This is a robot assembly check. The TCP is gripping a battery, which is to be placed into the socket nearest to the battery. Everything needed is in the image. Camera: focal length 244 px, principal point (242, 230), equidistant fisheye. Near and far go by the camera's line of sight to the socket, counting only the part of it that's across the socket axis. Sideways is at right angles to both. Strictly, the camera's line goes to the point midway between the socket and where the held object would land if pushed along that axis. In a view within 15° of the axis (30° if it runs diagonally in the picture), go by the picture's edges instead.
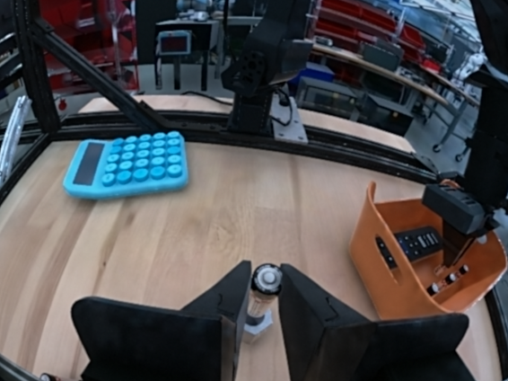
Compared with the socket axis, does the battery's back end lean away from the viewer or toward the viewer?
toward
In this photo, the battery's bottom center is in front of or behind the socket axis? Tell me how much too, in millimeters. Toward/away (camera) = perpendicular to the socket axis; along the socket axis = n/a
2.9 mm in front
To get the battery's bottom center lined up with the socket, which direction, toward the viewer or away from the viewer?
away
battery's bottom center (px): (256, 305)
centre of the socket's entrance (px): (252, 314)
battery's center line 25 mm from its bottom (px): (261, 294)
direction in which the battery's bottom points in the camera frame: [-0.05, 0.52, 0.85]
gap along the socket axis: 24.8 mm
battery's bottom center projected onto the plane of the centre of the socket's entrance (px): (250, 317)
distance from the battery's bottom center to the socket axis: 2.9 mm
